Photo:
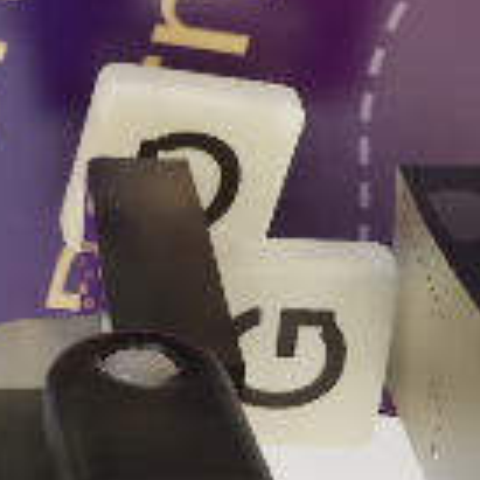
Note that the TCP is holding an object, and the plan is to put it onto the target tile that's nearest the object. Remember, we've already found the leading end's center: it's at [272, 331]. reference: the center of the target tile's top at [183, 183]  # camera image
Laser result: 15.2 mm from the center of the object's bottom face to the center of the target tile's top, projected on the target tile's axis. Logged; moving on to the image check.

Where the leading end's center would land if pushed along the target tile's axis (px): [241, 230]
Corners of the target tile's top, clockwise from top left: [107, 82], [312, 110], [255, 278], [60, 254]
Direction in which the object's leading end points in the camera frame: [0.00, -0.42, 0.91]
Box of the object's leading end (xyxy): [154, 231, 395, 427]
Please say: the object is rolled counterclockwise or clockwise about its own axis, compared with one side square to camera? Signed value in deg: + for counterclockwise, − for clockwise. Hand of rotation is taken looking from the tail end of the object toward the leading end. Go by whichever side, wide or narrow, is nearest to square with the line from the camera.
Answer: -19
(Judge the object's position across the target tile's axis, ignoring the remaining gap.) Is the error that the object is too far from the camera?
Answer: Yes
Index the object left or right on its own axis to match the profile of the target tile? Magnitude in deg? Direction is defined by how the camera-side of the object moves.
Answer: Right, 8°
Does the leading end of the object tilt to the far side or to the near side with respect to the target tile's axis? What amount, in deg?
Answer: Far side, 8°
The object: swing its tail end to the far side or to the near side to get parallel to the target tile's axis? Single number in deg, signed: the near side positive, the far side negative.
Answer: -8
